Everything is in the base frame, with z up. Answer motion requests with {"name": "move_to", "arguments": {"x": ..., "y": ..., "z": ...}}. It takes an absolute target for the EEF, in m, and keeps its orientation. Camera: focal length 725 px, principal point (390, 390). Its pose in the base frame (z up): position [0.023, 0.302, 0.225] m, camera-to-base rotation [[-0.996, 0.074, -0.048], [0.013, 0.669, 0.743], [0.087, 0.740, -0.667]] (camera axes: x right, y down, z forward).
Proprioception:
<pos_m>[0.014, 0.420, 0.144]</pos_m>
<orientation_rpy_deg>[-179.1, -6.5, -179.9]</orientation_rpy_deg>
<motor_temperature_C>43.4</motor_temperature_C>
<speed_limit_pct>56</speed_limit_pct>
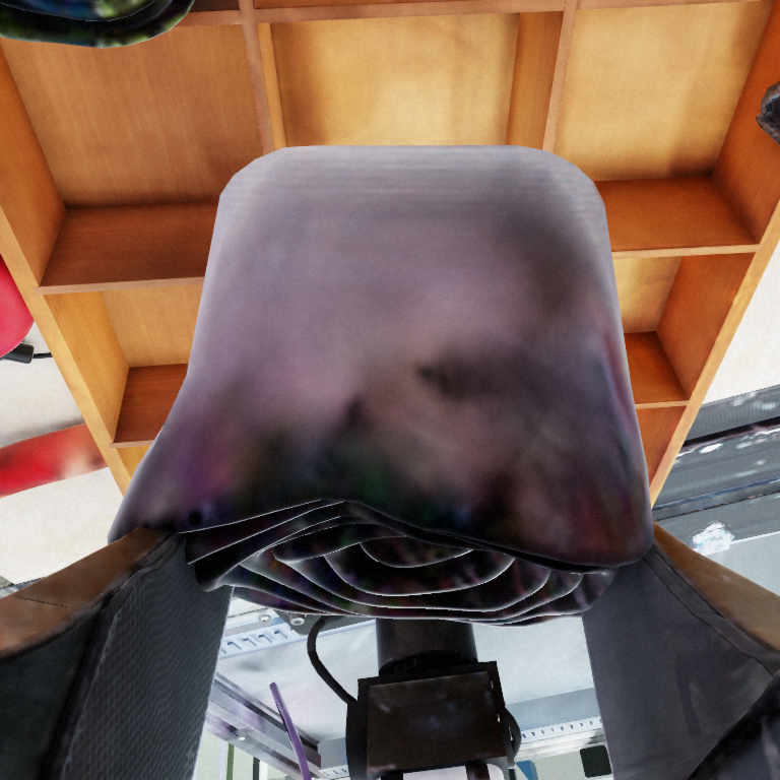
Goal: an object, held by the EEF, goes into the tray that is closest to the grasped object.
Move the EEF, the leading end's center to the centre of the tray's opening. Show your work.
Now at [0.014, 0.420, 0.144]
Move by [-0.008, 0.011, -0.070]
x: 0.014 - 0.008 = 0.006
y: 0.420 + 0.011 = 0.431
z: 0.144 - 0.070 = 0.074
=> {"name": "move_to", "arguments": {"x": 0.006, "y": 0.431, "z": 0.074}}
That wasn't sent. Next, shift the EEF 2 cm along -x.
{"name": "move_to", "arguments": {"x": -0.006, "y": 0.420, "z": 0.144}}
